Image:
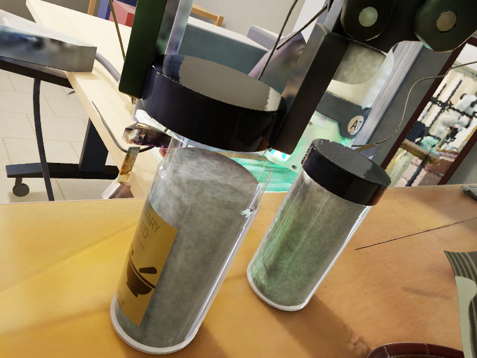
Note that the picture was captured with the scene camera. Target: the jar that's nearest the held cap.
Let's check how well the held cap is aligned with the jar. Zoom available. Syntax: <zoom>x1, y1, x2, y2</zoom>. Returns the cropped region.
<zoom>40, 30, 320, 310</zoom>
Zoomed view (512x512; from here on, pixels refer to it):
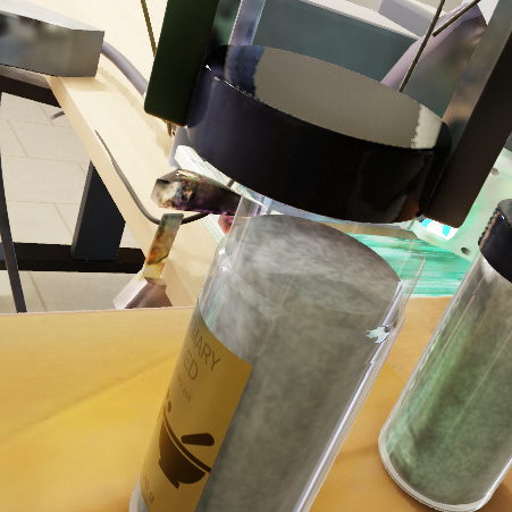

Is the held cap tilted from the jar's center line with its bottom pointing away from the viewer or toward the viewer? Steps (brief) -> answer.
Bottom at (312, 161)
10 mm back along its center line: (329, 108)
If it were straight, that would be at (332, 109)
The difference has a component of 0.4 px toward the viewer
At about 1.42 px/mm, that's 0.4 / 1.42 = 0.3 mm
Its back end leans asin(0.3 / 10) = 2° that way, so its bottom points away from the viewer
Final answer: away

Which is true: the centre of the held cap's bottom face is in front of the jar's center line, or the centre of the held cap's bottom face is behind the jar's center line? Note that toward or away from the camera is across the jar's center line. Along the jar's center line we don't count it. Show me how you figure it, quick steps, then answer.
Bottom at (312, 161), jar at (322, 260)
Gap along the axis ≈ 21.8 mm
Pushed straight on, it lands at (273, 262)
Its miss has a component of 20.0 px toward the viewer
Scale that way ≈ 2.24 px/mm
Offset = 20.0 / 2.24 = 8.9 mm
Final answer: in front

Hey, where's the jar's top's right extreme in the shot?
(404, 293)

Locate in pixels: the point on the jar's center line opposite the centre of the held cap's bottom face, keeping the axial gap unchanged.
(362, 166)
